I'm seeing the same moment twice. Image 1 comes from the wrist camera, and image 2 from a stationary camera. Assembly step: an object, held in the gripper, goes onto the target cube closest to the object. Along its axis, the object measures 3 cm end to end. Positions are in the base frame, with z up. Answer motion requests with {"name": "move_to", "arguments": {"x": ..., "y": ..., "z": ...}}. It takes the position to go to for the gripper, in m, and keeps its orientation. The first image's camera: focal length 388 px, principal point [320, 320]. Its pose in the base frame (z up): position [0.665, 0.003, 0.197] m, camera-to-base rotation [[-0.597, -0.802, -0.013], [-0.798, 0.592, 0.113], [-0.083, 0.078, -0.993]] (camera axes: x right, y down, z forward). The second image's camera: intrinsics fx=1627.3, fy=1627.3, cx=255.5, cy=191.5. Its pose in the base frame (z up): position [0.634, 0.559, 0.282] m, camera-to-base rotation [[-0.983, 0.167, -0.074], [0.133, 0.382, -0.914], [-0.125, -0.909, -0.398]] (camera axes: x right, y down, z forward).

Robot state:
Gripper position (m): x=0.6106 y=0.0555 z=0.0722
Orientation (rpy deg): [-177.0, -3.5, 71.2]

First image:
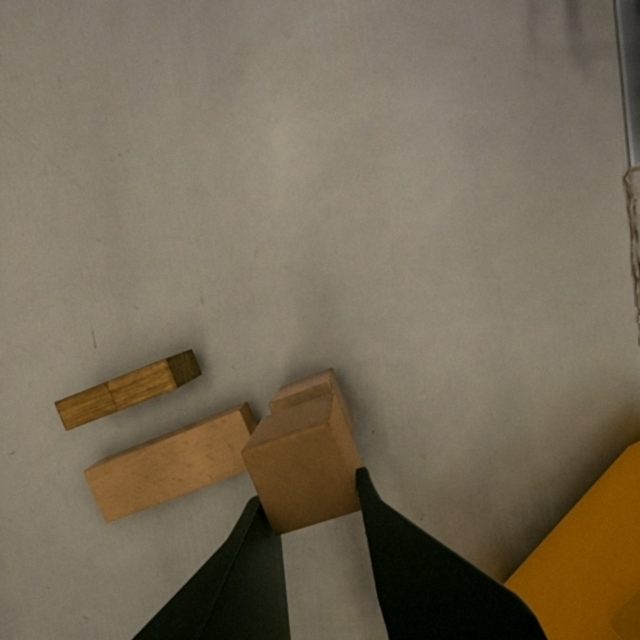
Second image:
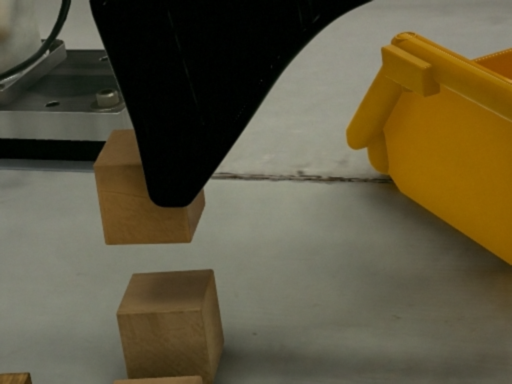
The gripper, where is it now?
x=0.6106 y=0.0555 z=0.0722

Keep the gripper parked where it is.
{"name": "move_to", "arguments": {"x": 0.6106, "y": 0.0555, "z": 0.0722}}
